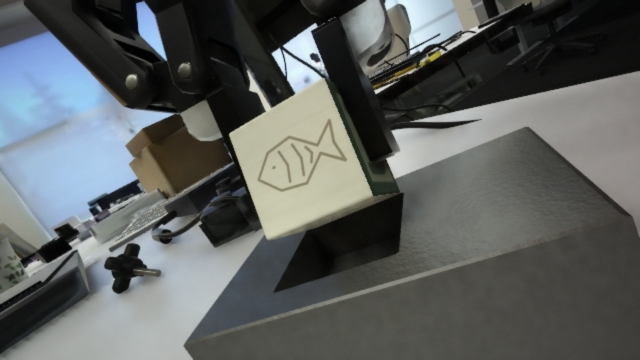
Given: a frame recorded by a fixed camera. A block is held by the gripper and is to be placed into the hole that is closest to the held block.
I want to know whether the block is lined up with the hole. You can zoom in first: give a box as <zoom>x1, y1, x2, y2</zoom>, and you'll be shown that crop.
<zoom>260, 80, 540, 360</zoom>
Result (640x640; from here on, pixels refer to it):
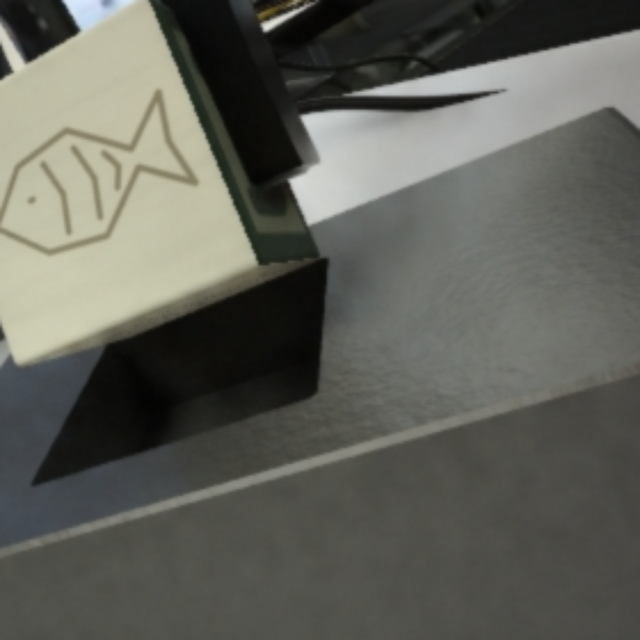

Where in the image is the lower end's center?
(181, 309)

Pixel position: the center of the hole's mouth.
(191, 361)

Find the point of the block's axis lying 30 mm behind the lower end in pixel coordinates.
(93, 85)

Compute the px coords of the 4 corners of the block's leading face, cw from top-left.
(14, 370), (263, 266), (323, 258), (125, 339)

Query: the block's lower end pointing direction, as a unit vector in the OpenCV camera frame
[0.36, 0.92, -0.16]

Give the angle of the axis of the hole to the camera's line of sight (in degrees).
67.6 deg

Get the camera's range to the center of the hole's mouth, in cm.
10.6 cm

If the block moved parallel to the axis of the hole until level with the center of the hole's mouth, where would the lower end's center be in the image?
(205, 354)

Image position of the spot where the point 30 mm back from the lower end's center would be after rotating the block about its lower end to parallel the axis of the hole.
(59, 85)

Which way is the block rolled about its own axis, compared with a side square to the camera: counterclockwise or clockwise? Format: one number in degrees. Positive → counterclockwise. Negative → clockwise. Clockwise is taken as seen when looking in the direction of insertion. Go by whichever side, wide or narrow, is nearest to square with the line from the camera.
-20.5

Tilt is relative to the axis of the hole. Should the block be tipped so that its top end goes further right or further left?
left

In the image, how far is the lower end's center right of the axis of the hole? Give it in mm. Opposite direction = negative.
2

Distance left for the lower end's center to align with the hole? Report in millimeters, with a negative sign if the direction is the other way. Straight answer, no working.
2

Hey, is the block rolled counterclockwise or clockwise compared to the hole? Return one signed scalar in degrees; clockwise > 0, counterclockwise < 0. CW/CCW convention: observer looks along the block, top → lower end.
-0.5

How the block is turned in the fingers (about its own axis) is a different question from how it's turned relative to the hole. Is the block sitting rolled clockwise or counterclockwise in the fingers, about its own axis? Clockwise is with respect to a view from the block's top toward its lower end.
clockwise

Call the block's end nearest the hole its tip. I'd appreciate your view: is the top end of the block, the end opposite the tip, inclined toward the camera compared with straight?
No

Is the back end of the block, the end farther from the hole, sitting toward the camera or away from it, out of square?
Away from it
